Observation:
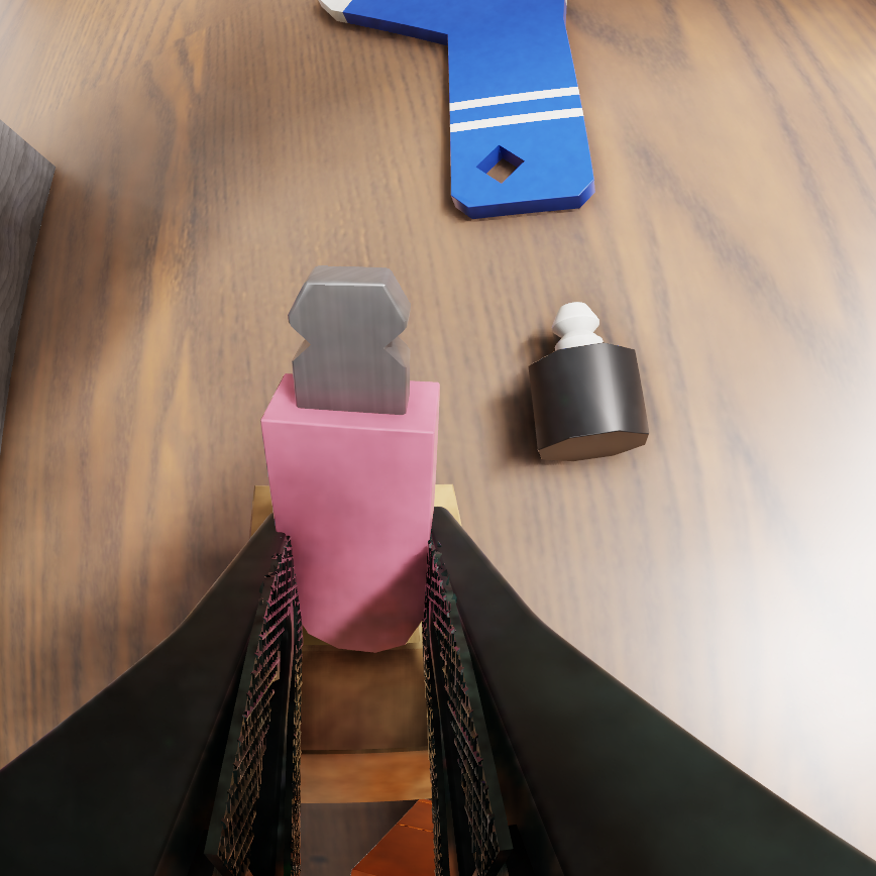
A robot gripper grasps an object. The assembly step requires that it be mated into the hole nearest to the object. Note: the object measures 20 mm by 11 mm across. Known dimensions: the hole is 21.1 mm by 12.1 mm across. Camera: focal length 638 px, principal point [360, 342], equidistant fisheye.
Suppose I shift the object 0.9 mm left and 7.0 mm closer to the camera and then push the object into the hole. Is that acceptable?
Not yet. That move goes the wrong way. Swing the object's rear end 4 deg right and 6 deg closer to the camera, pivoting on its leading end. Roll it 12 deg counterclockwise, as seen from its rear end. Move the object 0.9 mm left and 7.0 mm farther from the camera. Then guide it straight in.
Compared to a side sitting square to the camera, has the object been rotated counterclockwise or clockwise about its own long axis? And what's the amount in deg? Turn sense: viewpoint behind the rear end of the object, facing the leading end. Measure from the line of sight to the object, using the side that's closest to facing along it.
11 deg clockwise
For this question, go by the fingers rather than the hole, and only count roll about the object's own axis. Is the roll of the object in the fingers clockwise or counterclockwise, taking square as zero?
clockwise
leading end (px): [362, 624]
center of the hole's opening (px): [357, 615]
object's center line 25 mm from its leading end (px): [357, 512]
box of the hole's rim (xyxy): [297, 586, 420, 645]
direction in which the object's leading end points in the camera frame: [0.03, 0.89, 0.46]
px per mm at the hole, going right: 5.7
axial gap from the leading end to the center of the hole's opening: 8.5 mm
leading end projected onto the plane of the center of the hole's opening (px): [360, 649]
